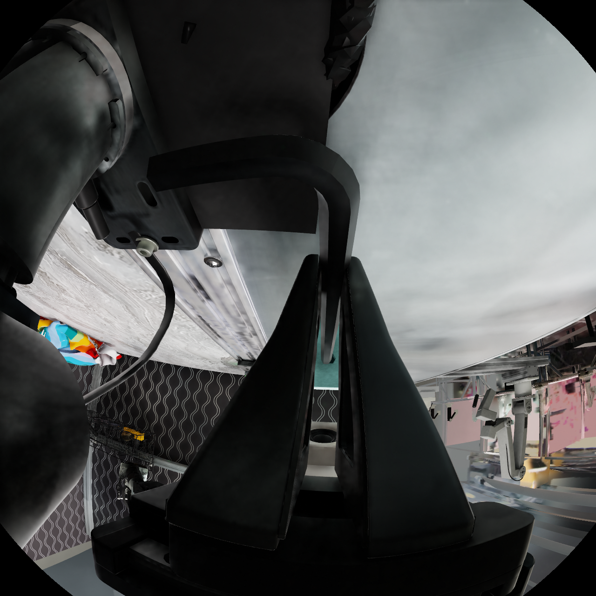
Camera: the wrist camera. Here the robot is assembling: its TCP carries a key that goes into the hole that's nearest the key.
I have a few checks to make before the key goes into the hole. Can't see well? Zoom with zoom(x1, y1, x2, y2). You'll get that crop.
zoom(280, 330, 380, 430)
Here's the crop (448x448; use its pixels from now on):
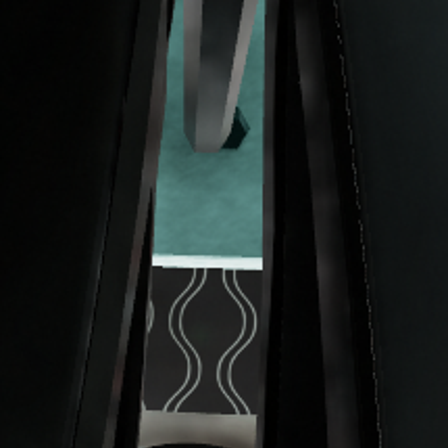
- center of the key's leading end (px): [206, 133]
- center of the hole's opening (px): [225, 127]
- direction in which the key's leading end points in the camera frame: [0.09, 0.41, 0.91]
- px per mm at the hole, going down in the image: 4.9

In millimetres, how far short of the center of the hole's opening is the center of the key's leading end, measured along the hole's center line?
Can't tell exactly when looking along the axis: roughly 0 to 15 mm. A look from the side would settle it.
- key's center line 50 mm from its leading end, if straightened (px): [193, 71]

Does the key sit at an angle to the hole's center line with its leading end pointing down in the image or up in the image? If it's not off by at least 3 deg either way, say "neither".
neither

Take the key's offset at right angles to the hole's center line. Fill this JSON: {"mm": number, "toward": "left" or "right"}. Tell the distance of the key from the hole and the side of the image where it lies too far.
{"mm": 3.7, "toward": "left"}

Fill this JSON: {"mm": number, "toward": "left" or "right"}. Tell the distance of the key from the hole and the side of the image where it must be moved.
{"mm": 3.7, "toward": "right"}

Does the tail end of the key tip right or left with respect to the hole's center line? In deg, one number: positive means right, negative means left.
3

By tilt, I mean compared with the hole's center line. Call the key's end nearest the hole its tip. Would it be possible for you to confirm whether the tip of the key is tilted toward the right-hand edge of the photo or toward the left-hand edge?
It is tilted toward the left-hand edge.
